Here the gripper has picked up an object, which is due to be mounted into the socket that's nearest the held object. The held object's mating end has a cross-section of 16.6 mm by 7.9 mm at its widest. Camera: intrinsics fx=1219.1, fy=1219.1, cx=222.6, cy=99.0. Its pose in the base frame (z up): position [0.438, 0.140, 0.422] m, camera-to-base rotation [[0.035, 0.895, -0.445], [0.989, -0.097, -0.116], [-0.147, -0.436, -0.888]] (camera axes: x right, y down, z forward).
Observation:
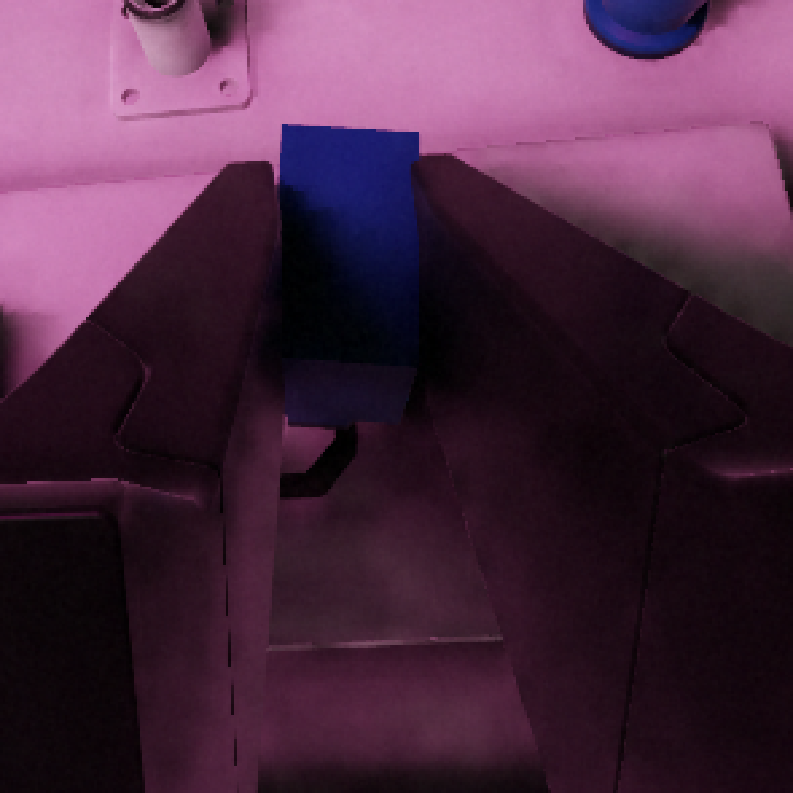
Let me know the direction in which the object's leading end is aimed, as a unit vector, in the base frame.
[0.08, -0.13, -0.99]
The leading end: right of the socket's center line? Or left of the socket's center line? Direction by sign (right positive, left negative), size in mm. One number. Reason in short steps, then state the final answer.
Leading end at [330, 347], socket at [284, 383]
Gap along the axis ≈ 3.8 mm
Pushed straight in, it lands at [332, 356]
Its miss has a component of 49.0 px right
Scale that way ≈ 9.61 px/mm
Offset = 49.0 / 9.61 = 5.1 mm
Final answer: 5.1
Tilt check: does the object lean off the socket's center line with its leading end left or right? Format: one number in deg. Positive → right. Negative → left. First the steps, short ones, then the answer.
Leading end at [330, 347]
20 mm back along its center line: [341, 269]
If it were straight, that would be at [314, 288]
The difference has a component of 28.2 px right
At about 11.51 px/mm, that's 28.2 / 11.51 = 2.5 mm
Its tail end leans asin(2.5 / 20) = 7° that way, so its leading end points left
Final answer: -7
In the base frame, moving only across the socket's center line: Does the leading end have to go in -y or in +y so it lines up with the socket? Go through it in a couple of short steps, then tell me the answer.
Move right ≈ -5.1 mm, along [0.04, 1.00, 0.00]
Move down in the image ≈ 2.6 mm, along [1.00, -0.04, 0.00]
y: -5.1 × 1.0 + 2.6 × -0.04 = -5.2 mm
Final answer: -y
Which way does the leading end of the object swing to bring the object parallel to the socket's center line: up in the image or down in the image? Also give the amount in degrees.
5° up
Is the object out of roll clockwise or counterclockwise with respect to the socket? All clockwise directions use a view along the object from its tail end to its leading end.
clockwise
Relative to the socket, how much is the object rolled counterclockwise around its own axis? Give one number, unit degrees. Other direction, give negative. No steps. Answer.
-6
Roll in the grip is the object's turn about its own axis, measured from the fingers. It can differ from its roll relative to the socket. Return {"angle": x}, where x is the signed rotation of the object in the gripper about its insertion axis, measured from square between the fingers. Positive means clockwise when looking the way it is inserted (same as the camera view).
{"angle": 7}
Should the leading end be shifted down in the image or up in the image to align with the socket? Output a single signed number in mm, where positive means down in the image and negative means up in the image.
2.6
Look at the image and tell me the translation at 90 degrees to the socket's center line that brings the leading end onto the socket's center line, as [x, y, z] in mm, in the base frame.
[2.4, -5.2, 0.0]
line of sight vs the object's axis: 20°
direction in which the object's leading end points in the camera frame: [0.02, 0.51, 0.86]
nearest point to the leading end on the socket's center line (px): [280, 374]
